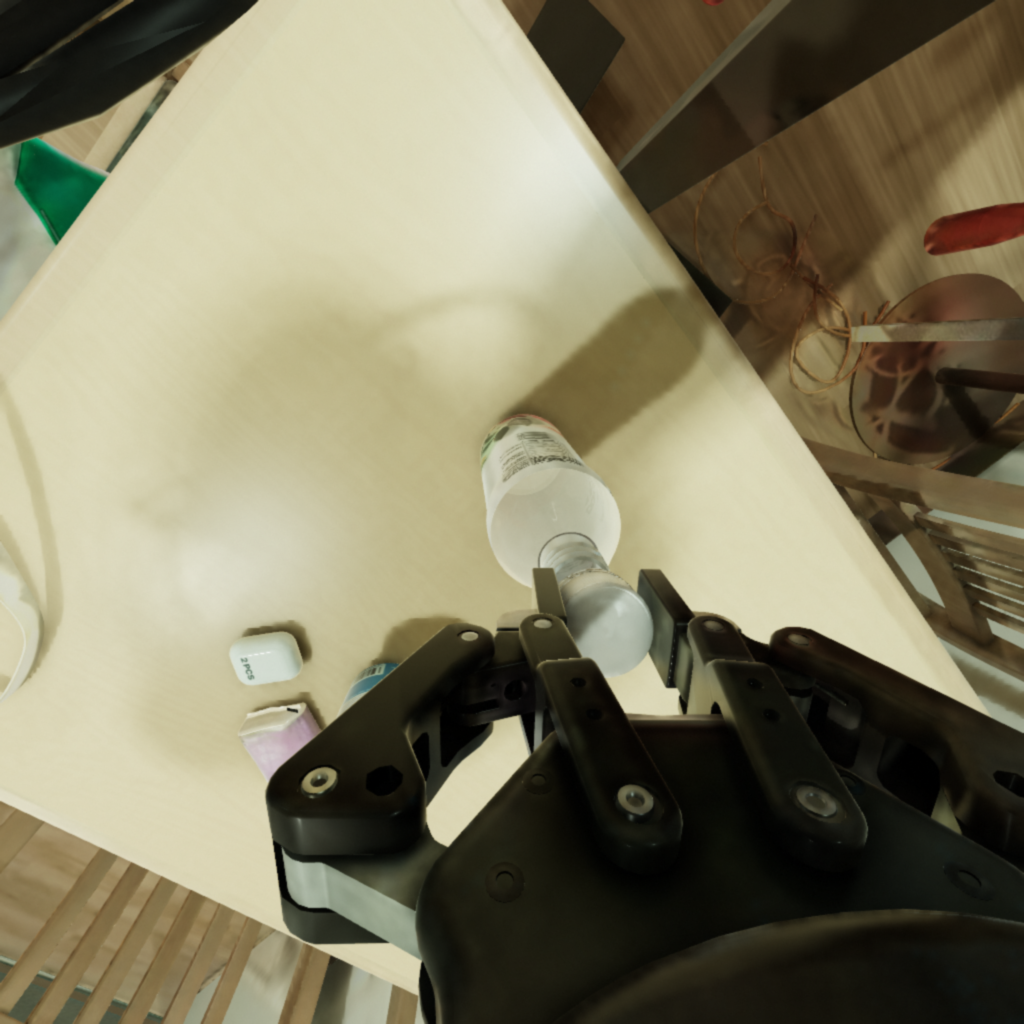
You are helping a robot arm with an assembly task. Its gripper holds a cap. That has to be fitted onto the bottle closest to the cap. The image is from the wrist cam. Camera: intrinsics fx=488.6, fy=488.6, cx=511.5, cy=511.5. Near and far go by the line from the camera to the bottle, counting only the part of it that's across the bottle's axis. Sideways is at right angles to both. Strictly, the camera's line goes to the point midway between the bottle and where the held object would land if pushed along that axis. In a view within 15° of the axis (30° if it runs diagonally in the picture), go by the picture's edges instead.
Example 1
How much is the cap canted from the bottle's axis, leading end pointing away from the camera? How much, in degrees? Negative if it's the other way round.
21
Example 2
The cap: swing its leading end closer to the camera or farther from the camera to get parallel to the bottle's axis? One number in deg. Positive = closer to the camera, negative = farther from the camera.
21
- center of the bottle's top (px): (579, 585)
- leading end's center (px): (592, 614)
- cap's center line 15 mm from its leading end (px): (601, 624)
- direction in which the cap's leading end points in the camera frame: [-0.02, -0.01, 1.00]
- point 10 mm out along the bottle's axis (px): (585, 598)
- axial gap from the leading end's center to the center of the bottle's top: 20.8 mm
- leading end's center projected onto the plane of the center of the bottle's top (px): (579, 584)
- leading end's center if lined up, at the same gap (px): (592, 614)
